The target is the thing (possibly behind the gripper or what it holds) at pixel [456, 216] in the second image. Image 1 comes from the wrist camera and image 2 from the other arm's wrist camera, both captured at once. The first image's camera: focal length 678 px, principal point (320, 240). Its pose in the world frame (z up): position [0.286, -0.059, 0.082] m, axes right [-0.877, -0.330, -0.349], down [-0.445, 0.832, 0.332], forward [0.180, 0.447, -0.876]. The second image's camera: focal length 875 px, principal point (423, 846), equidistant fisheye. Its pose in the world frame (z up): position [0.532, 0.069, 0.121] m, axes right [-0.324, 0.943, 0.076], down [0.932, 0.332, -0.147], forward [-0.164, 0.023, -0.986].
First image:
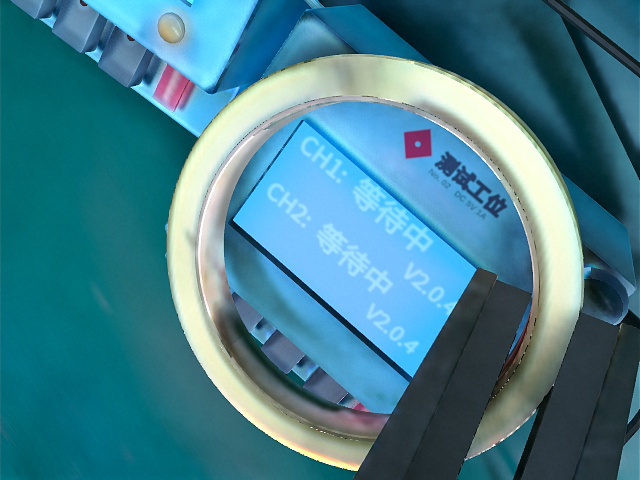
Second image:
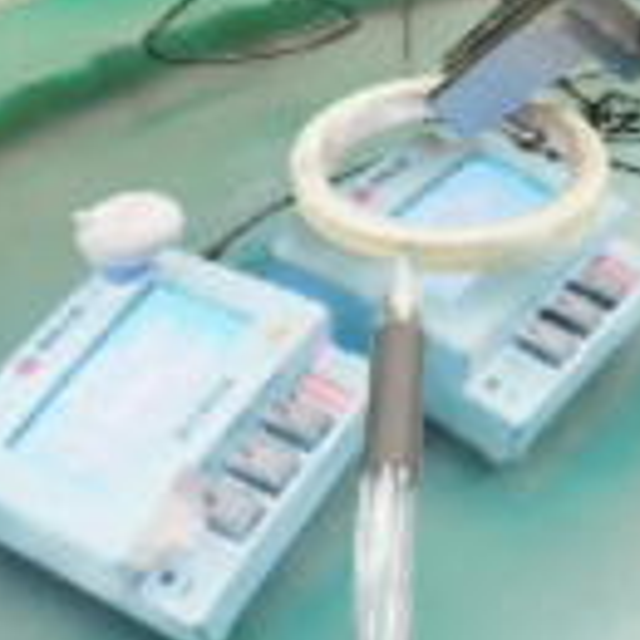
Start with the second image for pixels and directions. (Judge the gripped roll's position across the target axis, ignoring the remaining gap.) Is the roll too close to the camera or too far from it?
Too far
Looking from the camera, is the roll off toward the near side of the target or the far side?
Far side
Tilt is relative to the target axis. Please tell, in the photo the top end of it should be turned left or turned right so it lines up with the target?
right
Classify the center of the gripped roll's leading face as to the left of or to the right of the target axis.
left
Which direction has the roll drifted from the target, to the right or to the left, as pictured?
It has drifted to the left.
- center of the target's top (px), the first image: (372, 256)
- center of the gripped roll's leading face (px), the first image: (367, 264)
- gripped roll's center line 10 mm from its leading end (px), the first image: (354, 275)
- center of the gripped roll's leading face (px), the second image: (448, 177)
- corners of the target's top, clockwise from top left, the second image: (262, 250), (447, 115), (630, 201), (469, 354)
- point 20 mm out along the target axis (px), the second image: (463, 170)
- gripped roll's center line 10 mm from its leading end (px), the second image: (448, 154)
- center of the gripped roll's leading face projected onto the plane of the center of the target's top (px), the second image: (444, 210)
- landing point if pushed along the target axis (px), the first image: (383, 243)
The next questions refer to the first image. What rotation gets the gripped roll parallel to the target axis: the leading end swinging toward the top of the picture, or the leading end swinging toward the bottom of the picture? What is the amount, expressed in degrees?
up, 7°
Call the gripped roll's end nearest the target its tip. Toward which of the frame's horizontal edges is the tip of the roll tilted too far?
Toward the bottom edge
